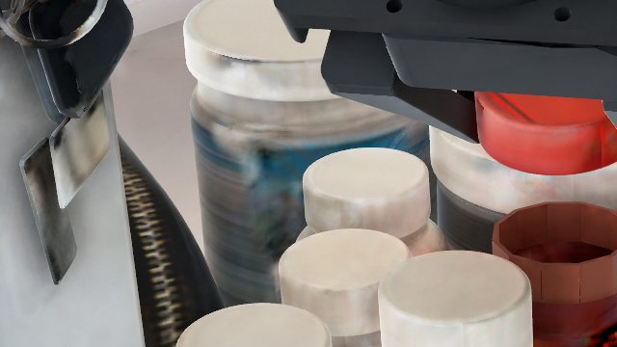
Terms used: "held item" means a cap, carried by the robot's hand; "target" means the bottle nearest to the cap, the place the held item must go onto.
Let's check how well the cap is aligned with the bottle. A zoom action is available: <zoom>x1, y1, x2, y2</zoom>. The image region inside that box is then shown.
<zoom>337, 40, 617, 320</zoom>
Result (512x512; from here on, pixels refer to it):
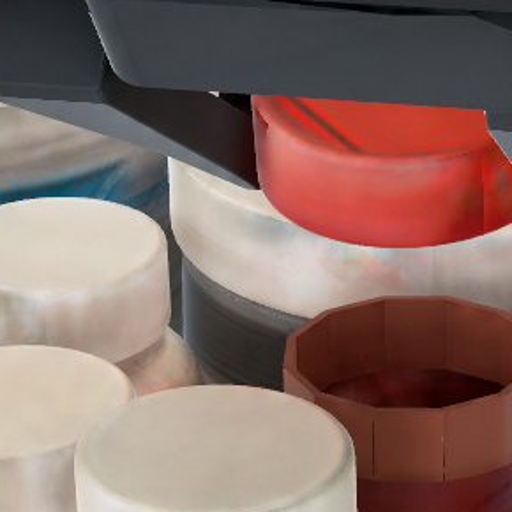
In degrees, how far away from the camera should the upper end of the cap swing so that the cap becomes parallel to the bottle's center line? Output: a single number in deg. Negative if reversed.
8
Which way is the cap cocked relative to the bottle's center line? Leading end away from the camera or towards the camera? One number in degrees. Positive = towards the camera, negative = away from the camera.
-8
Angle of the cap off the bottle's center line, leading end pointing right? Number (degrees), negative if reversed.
2
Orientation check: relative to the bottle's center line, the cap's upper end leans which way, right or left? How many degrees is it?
left, 2°
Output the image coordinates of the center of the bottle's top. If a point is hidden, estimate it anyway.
[411, 351]
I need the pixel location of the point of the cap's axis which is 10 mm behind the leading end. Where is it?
[406, 113]
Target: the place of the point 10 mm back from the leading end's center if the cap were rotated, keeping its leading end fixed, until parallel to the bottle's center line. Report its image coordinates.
[408, 109]
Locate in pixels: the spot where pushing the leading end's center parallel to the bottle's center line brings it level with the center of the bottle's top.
[413, 353]
